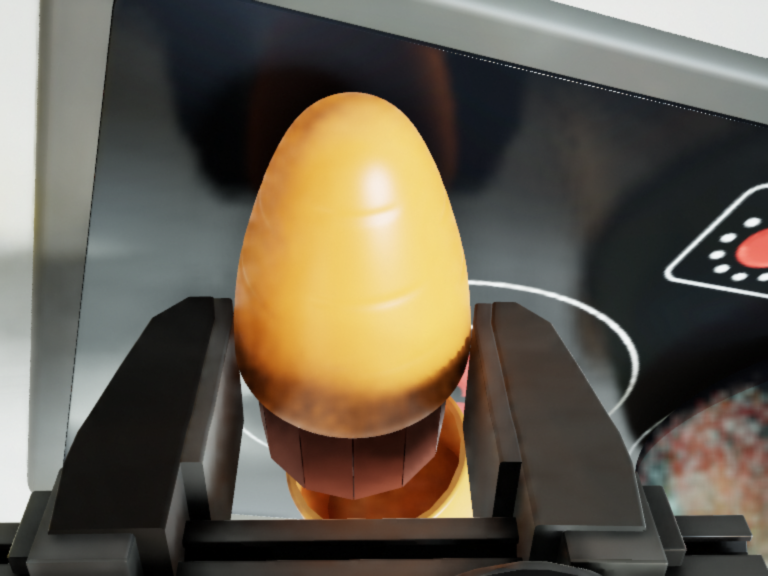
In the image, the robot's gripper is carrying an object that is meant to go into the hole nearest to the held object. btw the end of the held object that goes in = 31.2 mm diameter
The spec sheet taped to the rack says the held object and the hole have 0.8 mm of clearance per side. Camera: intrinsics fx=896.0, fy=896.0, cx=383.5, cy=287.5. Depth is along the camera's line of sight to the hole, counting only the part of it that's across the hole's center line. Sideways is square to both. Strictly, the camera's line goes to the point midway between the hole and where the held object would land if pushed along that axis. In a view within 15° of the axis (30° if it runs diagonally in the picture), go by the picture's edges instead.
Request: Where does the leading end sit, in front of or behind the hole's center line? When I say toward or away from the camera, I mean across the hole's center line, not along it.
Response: In front

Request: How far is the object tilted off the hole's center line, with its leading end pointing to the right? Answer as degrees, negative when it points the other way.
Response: -13.2

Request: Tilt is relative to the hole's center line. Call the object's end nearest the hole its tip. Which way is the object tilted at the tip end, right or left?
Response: Left
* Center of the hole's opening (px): (375, 450)
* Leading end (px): (353, 416)
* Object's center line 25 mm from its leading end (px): (353, 331)
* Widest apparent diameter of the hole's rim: 171 px
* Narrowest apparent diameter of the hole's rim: 147 px
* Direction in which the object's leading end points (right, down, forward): [-0.03, 0.64, 0.77]
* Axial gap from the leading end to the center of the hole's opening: 20 mm
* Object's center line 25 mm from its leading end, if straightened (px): (314, 335)
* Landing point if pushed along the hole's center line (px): (377, 468)
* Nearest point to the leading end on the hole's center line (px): (351, 398)
